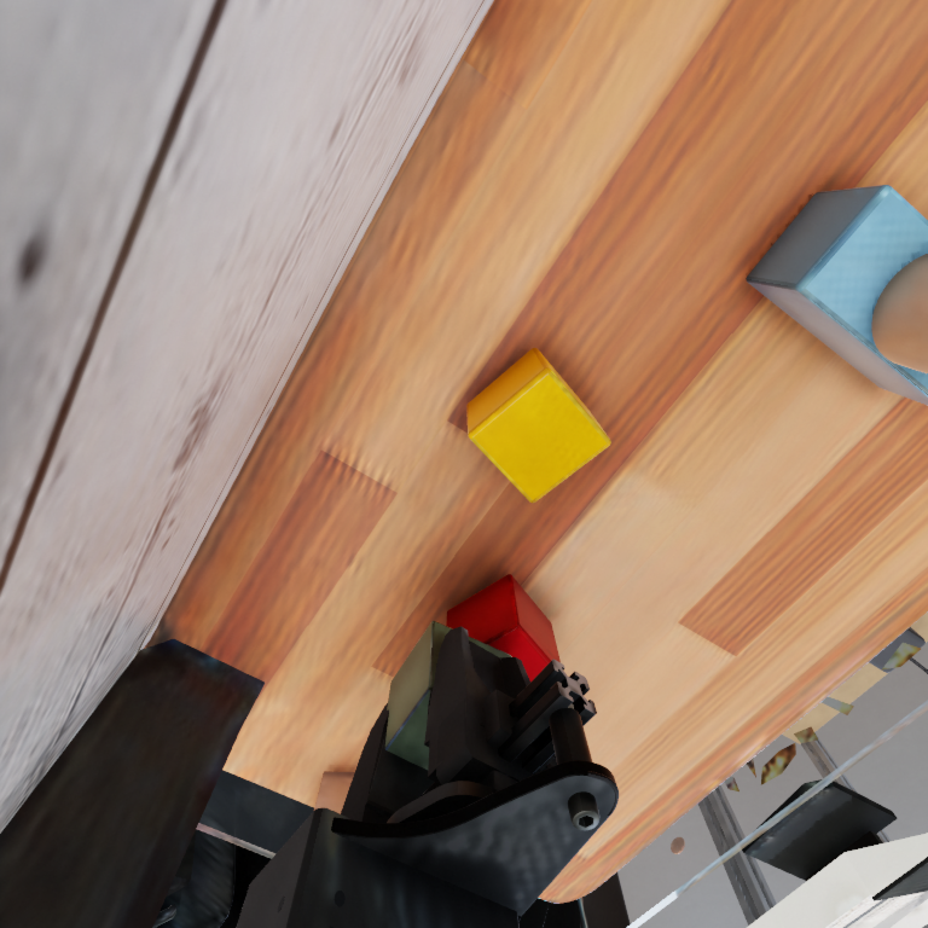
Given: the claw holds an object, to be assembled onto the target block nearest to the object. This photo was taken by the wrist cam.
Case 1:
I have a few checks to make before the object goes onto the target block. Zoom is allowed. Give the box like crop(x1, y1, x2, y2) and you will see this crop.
crop(250, 450, 630, 830)
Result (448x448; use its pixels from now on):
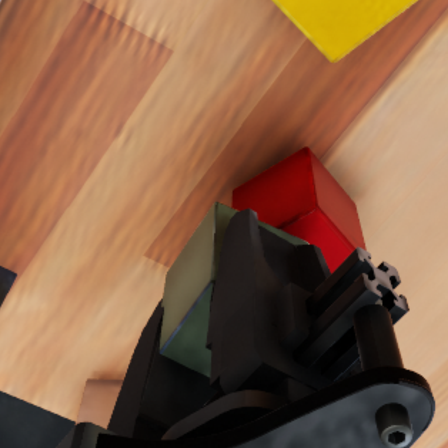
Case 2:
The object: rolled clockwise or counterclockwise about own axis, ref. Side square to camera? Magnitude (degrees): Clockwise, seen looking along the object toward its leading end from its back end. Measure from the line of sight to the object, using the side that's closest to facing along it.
clockwise, 29.2°
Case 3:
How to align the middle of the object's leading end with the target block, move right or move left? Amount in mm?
right, 17.9 mm
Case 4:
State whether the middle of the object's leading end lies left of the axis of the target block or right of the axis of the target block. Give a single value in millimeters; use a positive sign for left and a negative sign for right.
17.9
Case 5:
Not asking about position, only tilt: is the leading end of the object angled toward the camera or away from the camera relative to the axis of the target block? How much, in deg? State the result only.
away, 1.1°
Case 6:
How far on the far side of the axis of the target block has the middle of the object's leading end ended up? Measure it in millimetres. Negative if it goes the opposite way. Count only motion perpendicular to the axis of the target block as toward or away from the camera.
-7.2
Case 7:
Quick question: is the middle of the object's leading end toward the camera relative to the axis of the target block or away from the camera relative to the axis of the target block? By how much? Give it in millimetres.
toward, 7.2 mm
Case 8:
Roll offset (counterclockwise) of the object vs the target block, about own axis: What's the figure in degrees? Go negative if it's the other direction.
23.9
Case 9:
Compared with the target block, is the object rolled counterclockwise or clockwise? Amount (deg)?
counterclockwise, 23.9°
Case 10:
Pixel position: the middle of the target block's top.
[301, 264]
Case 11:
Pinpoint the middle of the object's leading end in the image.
[236, 257]
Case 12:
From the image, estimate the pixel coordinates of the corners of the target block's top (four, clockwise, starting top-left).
[227, 256], [316, 205], [373, 272], [287, 317]
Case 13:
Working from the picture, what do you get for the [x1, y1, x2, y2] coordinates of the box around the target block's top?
[227, 205, 373, 317]
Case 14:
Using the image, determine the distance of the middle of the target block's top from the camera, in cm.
19.7 cm
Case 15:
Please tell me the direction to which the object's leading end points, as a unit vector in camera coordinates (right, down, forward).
[-0.02, -0.38, 0.93]
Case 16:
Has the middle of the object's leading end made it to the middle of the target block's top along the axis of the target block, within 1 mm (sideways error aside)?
no
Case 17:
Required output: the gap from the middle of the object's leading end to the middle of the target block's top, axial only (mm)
3.9 mm
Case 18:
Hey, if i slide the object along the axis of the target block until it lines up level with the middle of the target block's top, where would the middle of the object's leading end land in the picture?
[237, 247]
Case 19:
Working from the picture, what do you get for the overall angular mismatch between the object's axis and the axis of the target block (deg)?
1.2°
